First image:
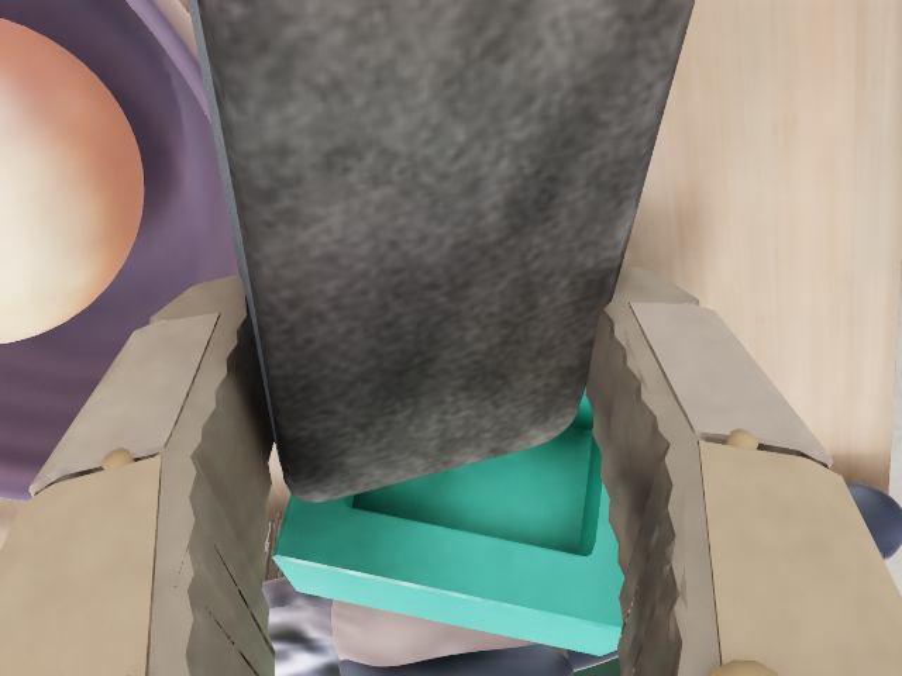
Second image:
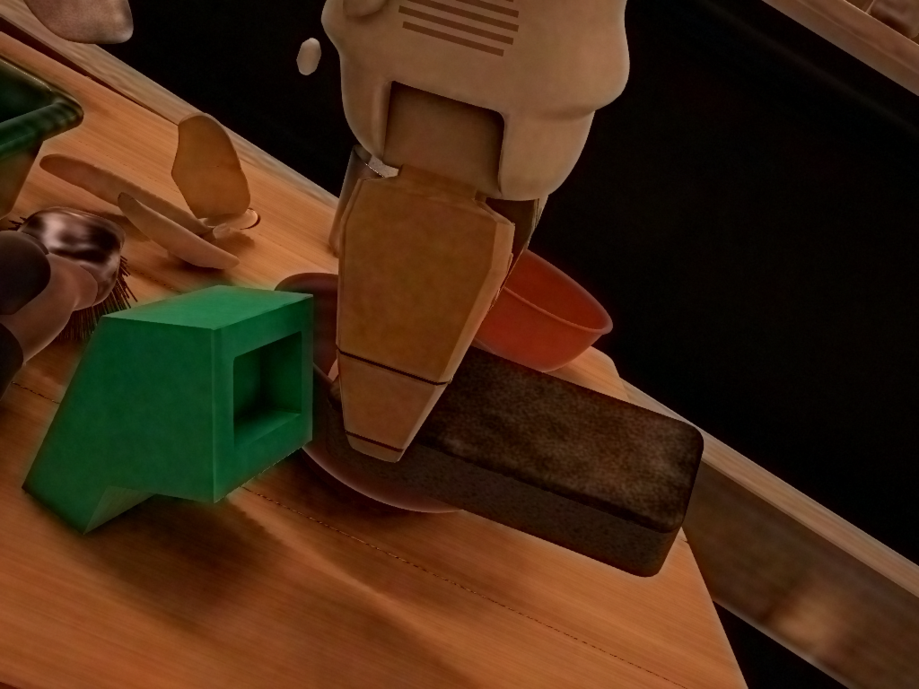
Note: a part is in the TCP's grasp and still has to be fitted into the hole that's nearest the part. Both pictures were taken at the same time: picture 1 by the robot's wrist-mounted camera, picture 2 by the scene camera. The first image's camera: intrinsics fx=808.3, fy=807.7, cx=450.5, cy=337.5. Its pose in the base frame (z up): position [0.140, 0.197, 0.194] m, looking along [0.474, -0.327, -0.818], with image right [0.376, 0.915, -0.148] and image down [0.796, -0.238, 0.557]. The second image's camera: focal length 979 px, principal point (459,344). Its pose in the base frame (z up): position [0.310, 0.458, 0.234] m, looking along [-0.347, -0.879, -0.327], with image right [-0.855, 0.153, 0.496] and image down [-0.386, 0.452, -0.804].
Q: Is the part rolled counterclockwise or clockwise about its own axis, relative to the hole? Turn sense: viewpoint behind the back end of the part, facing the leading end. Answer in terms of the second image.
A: Counterclockwise
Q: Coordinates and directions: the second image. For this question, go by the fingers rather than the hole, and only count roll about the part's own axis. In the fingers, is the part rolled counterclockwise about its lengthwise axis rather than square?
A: Yes
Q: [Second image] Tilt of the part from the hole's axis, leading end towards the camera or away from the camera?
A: Towards
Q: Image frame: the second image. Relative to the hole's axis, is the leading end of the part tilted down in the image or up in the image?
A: Up
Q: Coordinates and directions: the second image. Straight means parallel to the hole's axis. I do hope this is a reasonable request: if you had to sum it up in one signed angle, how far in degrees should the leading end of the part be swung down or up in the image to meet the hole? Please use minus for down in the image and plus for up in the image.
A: -13°
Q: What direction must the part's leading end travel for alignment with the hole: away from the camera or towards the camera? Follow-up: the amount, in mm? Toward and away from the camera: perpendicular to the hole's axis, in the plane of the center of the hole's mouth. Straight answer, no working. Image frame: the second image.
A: Towards, 13 mm
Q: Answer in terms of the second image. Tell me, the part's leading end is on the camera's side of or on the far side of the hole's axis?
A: Far side
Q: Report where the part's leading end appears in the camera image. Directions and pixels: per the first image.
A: (410,403)
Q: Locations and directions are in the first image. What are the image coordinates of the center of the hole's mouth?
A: (481,452)
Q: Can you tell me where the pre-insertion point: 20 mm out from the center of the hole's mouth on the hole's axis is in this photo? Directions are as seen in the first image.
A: (491,418)
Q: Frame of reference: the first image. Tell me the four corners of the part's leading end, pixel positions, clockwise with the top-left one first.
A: (272,364), (492,316), (555,445), (309,511)
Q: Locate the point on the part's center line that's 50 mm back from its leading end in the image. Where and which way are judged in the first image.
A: (416,178)
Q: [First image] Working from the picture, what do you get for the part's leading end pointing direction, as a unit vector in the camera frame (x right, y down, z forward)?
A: [-0.05, 0.65, 0.76]
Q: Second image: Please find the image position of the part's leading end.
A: (349,380)
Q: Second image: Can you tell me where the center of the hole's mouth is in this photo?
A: (269,388)
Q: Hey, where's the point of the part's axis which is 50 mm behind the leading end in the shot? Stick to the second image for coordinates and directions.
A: (475,428)
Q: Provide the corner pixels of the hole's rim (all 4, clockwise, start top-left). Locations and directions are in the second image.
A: (232,358), (302,330), (301,413), (233,452)
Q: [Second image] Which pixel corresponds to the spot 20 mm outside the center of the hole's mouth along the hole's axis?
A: (320,394)
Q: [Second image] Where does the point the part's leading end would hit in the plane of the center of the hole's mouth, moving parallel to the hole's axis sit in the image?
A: (289,372)
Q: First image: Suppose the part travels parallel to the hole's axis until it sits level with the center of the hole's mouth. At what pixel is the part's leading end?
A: (408,447)
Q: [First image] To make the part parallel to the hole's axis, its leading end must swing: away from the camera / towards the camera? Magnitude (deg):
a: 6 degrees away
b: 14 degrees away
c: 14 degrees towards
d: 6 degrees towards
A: b
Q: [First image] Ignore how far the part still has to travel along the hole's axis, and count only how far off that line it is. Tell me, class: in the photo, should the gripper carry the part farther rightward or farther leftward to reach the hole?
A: It should carry it farther rightward.
